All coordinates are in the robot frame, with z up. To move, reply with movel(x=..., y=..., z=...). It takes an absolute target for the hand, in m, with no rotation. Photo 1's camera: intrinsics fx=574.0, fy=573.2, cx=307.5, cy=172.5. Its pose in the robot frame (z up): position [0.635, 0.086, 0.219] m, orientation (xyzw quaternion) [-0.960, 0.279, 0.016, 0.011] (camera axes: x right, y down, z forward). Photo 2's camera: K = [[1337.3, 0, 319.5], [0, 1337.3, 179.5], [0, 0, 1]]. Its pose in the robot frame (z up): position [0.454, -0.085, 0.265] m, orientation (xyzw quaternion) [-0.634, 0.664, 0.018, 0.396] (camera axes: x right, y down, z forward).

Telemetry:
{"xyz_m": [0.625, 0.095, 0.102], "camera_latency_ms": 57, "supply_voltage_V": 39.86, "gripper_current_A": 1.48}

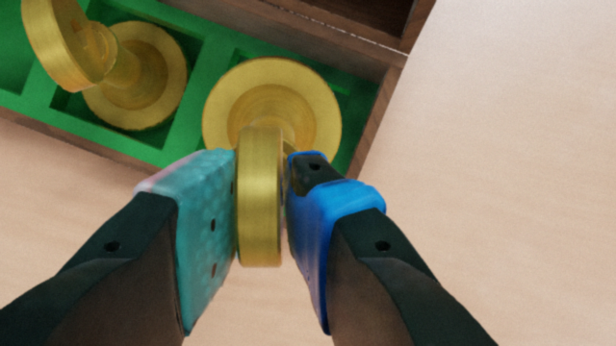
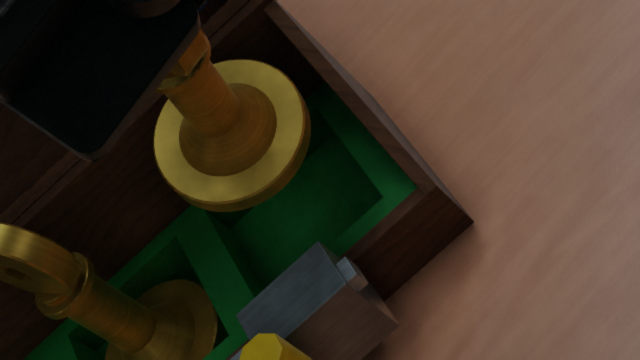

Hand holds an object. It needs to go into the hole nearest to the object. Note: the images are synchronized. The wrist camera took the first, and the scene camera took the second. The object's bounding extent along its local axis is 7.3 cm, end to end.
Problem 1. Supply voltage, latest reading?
39.86 V
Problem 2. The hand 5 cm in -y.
movel(x=0.625, y=0.045, z=0.102)
